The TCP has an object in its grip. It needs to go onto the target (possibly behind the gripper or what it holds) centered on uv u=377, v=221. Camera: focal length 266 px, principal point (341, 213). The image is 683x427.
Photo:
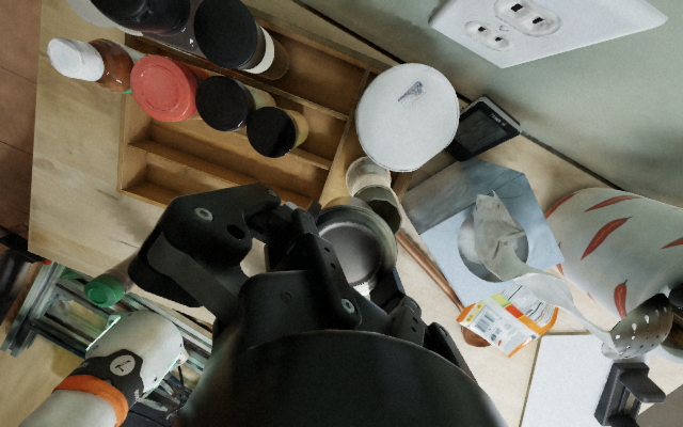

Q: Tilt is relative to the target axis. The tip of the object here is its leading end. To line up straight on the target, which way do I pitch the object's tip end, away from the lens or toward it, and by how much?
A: Toward the lens, 4°
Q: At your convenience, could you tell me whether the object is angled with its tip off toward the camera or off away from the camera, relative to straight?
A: Away
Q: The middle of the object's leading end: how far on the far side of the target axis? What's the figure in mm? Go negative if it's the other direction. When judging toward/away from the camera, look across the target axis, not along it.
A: -3.1
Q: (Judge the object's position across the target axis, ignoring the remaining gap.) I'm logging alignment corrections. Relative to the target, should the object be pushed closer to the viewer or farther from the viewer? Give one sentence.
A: It should be pushed farther from the viewer.
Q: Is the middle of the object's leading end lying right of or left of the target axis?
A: left
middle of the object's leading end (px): (346, 223)
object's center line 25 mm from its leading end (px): (346, 235)
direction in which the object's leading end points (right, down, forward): [0.03, -0.30, 0.95]
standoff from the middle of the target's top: 6.9 mm
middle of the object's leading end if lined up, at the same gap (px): (378, 224)
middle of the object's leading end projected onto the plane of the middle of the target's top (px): (346, 220)
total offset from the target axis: 26.4 mm
